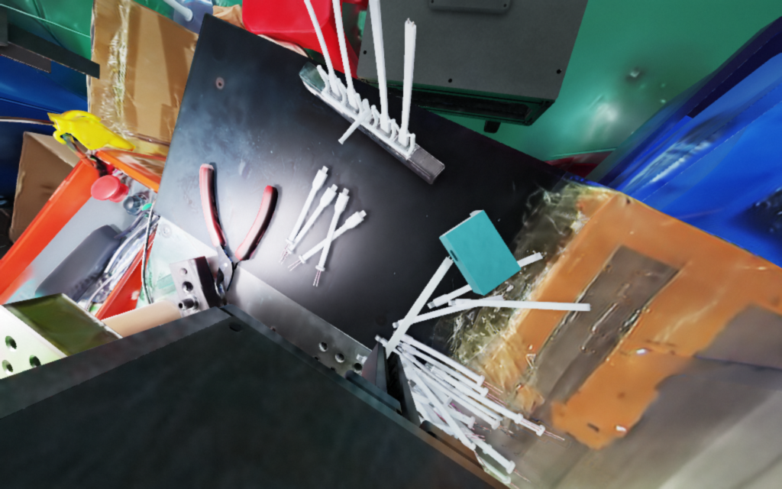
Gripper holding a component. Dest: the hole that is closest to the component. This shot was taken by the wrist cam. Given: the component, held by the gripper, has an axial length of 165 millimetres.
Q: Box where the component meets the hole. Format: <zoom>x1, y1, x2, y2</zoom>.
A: <zoom>390, 220, 490, 320</zoom>
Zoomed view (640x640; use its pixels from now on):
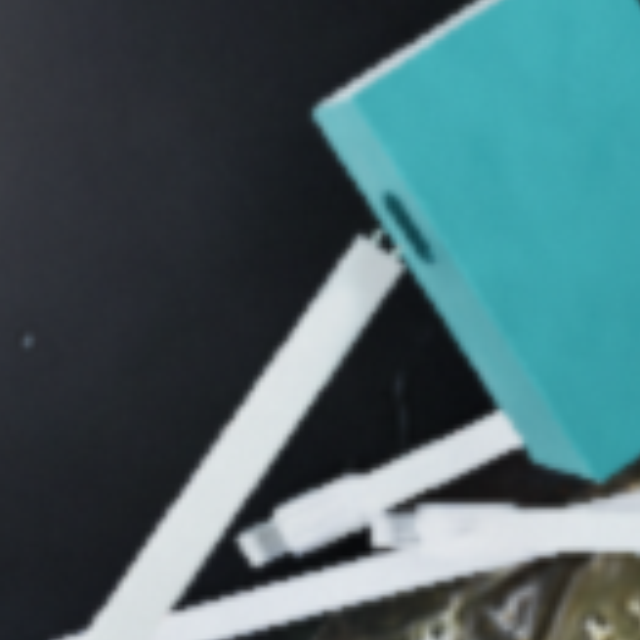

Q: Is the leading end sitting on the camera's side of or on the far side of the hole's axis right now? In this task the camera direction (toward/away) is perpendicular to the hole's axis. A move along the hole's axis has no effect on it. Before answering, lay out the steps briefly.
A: Leading end at x=390, y=237, hole at x=408, y=228
Gap along the axis ≈ 4.0 mm
Pushed straight in, it lands at x=417, y=220
Its miss has a component of 11.9 px towards the camera
Scale that way ≈ 2.58 px/mm
Offset = 11.9 / 2.58 = 4.6 mm
So: camera's side

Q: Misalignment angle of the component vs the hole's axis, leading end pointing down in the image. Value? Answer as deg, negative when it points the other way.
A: -22

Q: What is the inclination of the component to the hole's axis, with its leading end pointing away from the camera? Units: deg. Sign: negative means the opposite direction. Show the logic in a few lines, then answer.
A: If it were straight, the component would be seen about 72° from end-on
It's seen about 80° from end-on
Its back end leans 80 - 72 = 8° away from the camera, so its leading end points towards the camera
So: -8
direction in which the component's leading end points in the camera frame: [0.56, -0.83, 0.08]
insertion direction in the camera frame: [0.84, -0.53, 0.12]
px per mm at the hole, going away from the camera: 2.5
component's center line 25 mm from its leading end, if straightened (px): x=224, y=348
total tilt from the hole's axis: 23 degrees
